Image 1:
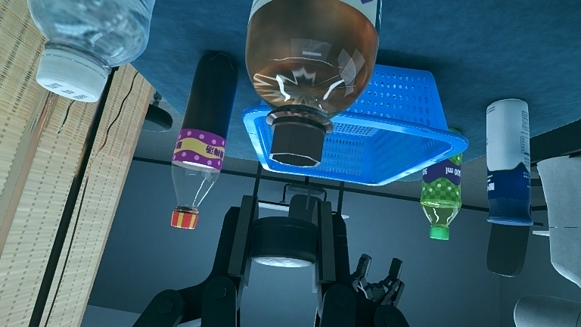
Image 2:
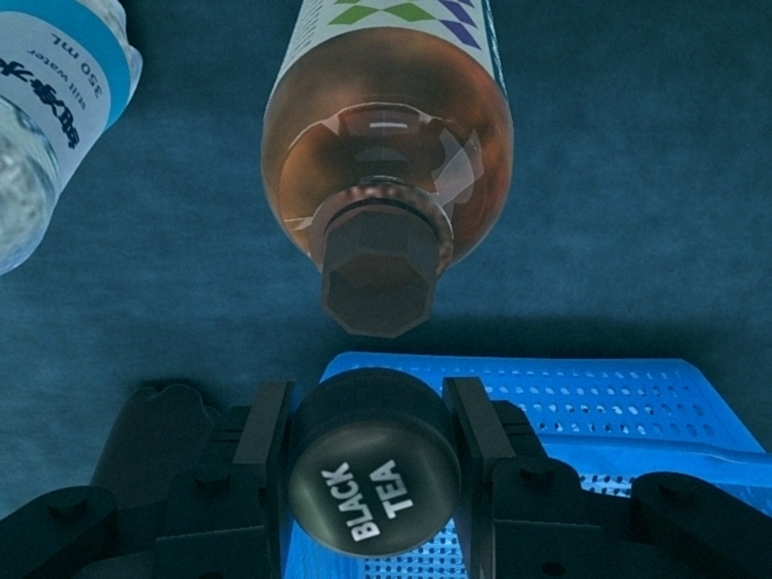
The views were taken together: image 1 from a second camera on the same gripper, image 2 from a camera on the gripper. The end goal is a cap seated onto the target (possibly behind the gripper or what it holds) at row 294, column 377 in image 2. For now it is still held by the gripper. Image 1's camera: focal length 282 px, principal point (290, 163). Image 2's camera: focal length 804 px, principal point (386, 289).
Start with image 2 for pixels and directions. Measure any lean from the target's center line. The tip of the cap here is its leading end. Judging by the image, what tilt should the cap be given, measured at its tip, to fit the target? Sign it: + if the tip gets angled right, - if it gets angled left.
3°
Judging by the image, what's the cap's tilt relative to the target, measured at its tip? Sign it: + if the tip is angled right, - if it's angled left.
-3°
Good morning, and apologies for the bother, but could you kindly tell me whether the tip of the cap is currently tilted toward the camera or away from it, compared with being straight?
Away
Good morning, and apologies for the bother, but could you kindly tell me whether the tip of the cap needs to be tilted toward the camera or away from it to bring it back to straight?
Toward
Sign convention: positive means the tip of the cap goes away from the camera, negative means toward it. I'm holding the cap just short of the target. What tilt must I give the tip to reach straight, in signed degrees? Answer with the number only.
-16
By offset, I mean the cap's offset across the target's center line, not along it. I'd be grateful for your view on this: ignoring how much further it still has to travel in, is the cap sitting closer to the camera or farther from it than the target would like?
farther
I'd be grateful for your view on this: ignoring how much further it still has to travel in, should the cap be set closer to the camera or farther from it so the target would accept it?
closer
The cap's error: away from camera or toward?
Away from the camera.
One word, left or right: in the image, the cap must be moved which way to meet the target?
left
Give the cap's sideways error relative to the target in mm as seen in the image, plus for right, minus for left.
+1 mm
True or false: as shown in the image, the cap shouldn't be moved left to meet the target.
False
